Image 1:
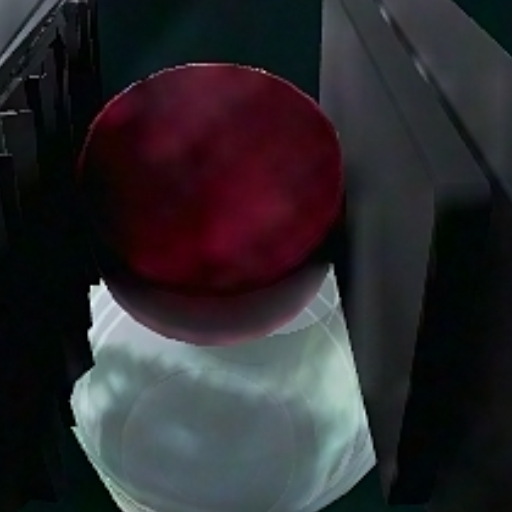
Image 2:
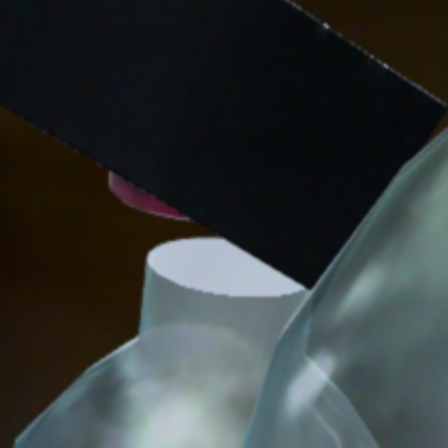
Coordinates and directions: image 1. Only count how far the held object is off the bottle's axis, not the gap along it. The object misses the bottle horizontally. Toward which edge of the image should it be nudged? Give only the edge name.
right
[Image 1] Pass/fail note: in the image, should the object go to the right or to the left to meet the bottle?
To the right
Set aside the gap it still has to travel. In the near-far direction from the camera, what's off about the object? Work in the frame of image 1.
It's too near the camera.
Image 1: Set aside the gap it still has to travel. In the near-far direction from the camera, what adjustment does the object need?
Move it farther from the camera.
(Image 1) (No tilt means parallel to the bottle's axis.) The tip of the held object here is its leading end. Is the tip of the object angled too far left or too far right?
Too far right
